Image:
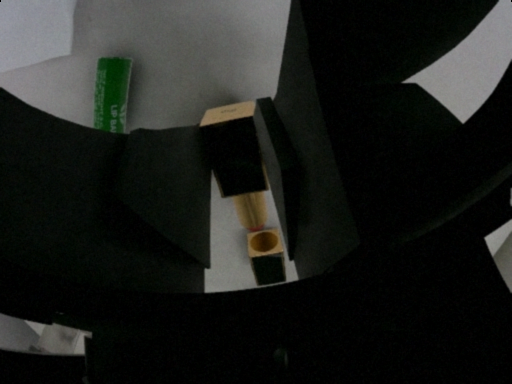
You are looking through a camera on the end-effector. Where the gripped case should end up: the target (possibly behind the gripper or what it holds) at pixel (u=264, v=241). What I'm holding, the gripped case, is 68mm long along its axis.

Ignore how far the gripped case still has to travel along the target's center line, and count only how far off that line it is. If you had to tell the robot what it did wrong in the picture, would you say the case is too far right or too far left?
I'd say it's too far left.

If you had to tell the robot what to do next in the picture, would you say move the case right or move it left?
I'd say move it right.

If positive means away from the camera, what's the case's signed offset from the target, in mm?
-6 mm

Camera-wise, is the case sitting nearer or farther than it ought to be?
nearer

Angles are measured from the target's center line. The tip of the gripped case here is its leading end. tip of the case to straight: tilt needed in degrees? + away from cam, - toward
-6°

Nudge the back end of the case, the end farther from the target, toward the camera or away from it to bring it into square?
Away from it

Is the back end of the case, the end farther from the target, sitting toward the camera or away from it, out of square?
Toward the camera
